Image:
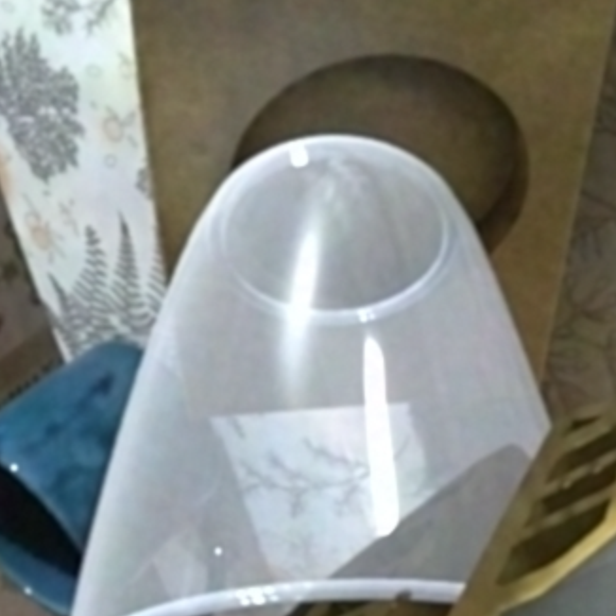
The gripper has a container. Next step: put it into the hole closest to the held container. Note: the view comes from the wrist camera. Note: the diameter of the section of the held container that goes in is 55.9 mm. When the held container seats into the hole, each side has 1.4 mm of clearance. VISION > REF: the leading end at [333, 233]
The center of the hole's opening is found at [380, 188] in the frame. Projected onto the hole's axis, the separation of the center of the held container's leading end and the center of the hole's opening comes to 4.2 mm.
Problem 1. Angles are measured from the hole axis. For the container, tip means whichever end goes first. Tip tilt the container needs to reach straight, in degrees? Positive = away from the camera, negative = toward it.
+6°
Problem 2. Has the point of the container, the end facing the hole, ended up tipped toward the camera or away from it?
Toward the camera
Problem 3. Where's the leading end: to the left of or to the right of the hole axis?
left
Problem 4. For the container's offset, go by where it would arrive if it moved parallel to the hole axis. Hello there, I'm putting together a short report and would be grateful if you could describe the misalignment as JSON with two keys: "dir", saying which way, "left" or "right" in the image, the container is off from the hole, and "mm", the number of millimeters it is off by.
{"dir": "left", "mm": 10}
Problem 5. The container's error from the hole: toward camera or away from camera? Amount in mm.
Away from camera, 6 mm.
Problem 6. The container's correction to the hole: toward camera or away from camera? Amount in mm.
Toward camera, 6 mm.
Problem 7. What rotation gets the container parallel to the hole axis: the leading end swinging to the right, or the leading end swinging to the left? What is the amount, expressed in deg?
left, 4°
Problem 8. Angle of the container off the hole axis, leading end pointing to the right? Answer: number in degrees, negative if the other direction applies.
+4
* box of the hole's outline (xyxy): [227, 53, 529, 303]
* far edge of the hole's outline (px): [392, 301]
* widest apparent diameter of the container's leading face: 255 px
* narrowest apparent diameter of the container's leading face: 185 px
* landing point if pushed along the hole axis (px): [332, 221]
